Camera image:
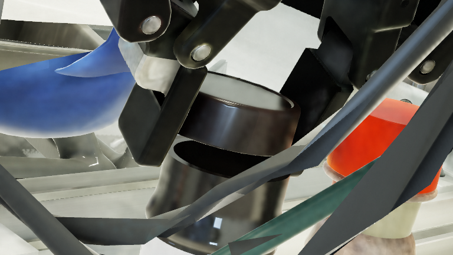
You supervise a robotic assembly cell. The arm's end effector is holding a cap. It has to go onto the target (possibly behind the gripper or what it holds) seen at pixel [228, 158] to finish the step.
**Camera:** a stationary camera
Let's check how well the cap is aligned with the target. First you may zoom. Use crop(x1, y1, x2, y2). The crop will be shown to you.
crop(90, 0, 340, 250)
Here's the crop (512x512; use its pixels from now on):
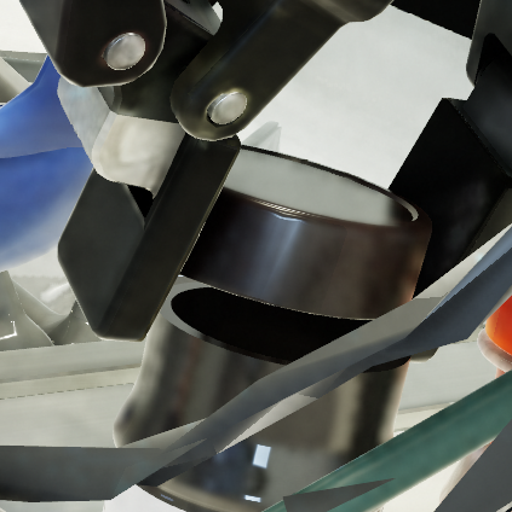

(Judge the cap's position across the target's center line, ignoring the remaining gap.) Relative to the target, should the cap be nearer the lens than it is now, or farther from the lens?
Farther

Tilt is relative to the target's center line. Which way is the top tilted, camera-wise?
Away from the camera.

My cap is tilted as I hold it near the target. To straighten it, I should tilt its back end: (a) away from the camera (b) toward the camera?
b

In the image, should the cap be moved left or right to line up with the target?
Right

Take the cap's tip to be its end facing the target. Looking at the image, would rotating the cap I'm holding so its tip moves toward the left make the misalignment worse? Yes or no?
Yes

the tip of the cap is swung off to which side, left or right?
left

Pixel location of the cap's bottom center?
(264, 267)

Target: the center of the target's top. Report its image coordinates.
(283, 324)

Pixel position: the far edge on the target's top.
(289, 289)

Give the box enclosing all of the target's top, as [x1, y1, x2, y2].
[153, 280, 411, 371]

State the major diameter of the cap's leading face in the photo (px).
300 px

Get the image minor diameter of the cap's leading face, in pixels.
66 px

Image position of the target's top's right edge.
(413, 351)

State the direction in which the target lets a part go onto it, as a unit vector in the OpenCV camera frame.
[-0.20, 0.95, 0.26]

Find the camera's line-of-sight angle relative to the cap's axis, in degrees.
77.3°

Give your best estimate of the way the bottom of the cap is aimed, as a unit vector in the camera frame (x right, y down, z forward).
[-0.26, 0.94, 0.22]

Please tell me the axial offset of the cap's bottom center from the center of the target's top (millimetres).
9 mm

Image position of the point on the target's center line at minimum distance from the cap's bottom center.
(295, 266)

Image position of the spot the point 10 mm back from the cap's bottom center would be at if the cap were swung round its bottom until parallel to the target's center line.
(277, 203)

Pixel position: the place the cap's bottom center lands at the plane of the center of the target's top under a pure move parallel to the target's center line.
(251, 326)

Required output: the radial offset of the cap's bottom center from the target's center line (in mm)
6 mm
